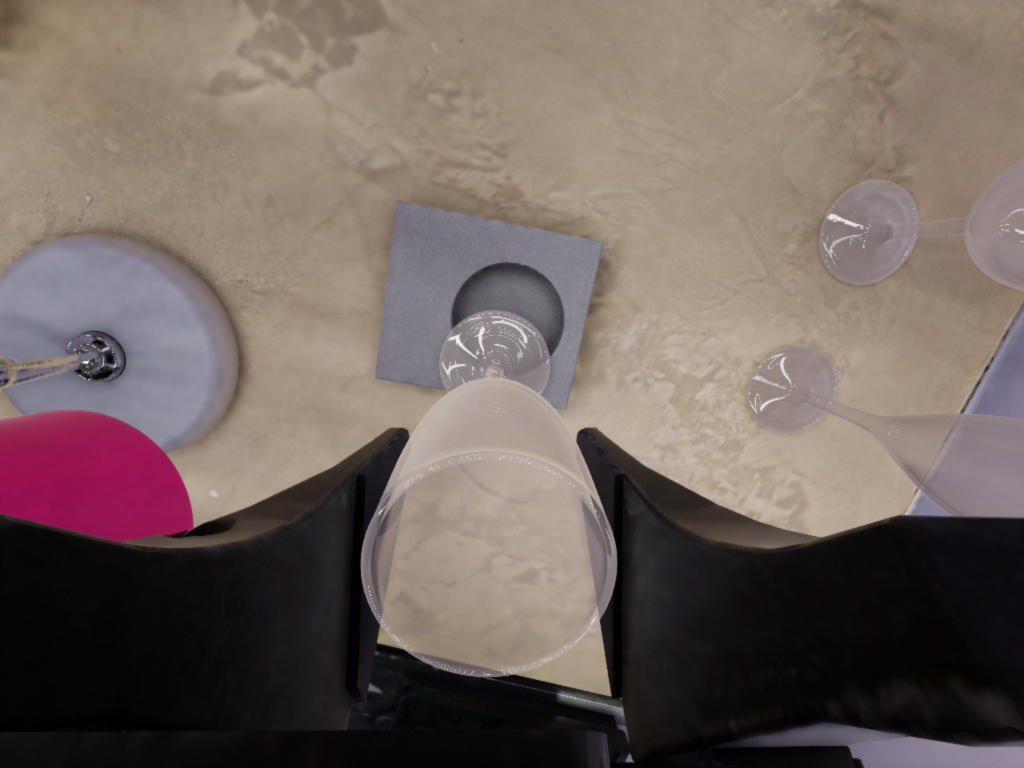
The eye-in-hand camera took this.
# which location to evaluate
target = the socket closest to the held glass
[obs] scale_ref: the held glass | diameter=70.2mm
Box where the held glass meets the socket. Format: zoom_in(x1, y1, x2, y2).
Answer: zoom_in(240, 130, 740, 630)
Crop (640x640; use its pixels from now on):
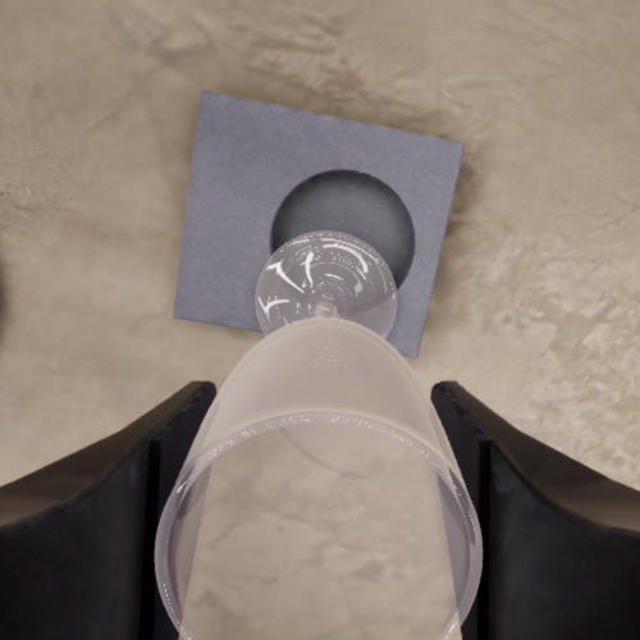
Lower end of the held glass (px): x=326, y=301
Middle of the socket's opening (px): x=342, y=244
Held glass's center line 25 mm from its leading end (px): x=326, y=312
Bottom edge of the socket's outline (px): x=342, y=315
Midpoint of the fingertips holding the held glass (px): x=324, y=372
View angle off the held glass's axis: 11.8°
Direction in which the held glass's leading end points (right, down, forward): [-0.02, -0.24, 0.97]

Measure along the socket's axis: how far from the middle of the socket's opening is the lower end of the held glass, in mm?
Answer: Can't tell exactly when looking along the axis: probably 0 to 9 mm. A look from the side would settle it.
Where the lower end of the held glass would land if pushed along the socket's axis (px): x=326, y=300
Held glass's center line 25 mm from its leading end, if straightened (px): x=327, y=312

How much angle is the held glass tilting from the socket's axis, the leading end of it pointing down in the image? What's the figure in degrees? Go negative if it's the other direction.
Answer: 0.2

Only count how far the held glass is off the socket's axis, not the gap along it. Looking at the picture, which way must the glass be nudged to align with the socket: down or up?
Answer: Up

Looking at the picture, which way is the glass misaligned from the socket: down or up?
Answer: Down

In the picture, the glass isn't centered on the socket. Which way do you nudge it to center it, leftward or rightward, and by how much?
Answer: Rightward, 8 mm

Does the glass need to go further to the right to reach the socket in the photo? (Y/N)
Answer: Y

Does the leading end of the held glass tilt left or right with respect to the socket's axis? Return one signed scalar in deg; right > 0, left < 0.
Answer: 1.5

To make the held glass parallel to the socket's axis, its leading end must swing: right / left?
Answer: Left
